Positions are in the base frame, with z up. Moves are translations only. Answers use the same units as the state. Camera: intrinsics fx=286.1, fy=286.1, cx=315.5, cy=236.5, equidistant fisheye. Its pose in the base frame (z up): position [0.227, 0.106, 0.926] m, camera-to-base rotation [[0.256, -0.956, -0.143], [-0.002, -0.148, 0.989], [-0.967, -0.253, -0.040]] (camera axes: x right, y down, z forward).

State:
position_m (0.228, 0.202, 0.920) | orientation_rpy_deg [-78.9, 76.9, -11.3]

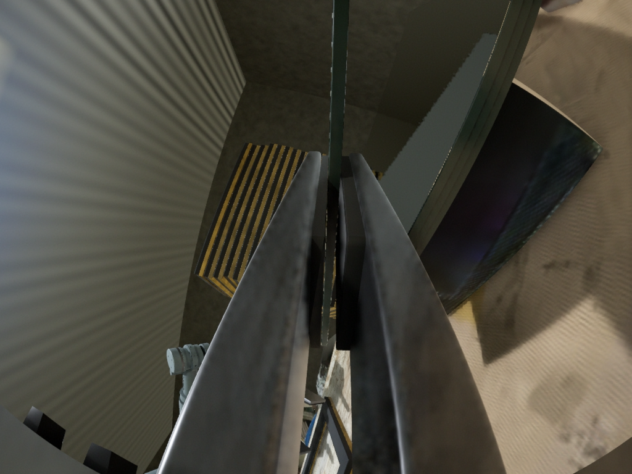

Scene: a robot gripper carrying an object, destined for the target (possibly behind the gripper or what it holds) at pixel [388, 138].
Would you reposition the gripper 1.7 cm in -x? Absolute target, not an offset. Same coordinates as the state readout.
(0.211, 0.202, 0.920)
